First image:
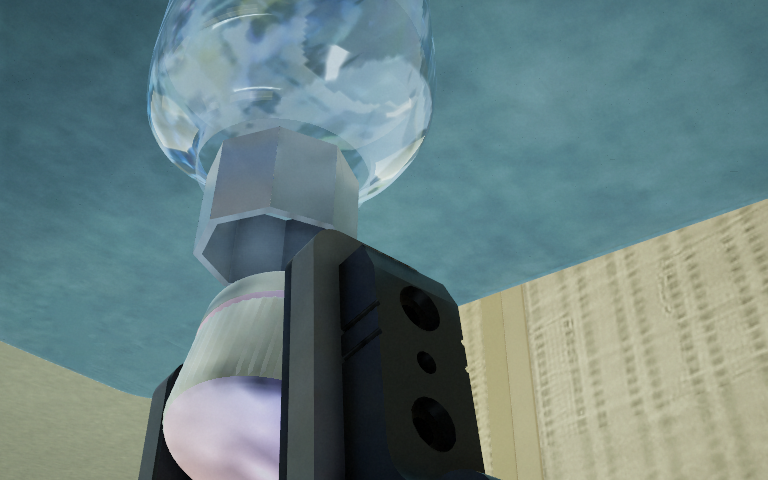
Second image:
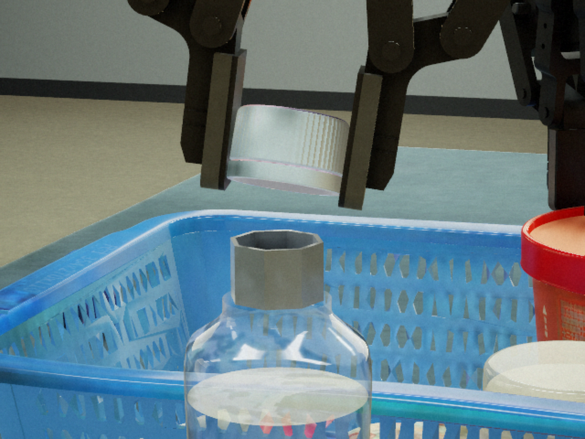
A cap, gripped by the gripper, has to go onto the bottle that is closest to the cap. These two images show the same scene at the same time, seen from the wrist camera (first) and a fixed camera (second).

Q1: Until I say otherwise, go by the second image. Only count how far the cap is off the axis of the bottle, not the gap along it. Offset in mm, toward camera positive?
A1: 5.8 mm

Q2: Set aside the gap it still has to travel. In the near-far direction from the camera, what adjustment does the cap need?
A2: Move it farther from the camera.

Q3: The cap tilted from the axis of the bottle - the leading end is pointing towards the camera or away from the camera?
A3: towards

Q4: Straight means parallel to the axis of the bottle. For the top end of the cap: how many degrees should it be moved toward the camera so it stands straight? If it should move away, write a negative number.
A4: +15.6°

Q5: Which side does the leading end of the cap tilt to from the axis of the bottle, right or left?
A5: left

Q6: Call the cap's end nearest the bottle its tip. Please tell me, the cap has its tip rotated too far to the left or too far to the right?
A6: Too far to the left.
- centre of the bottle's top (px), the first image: (274,257)
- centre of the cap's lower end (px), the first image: (304,349)
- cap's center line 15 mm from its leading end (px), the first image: (280,426)
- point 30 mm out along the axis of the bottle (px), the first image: (255,428)
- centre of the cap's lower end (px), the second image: (283,186)
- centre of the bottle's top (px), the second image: (276,239)
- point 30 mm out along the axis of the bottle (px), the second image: (275,134)
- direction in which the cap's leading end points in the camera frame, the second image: [-0.15, 0.99, -0.06]
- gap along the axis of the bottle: 16.4 mm
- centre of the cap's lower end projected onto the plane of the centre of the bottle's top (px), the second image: (283,244)
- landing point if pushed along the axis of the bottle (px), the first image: (311,262)

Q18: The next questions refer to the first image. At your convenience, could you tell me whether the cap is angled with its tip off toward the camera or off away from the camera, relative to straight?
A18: Away

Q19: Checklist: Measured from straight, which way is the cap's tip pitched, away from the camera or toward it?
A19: The tip is pitched 15.1° away from the camera.
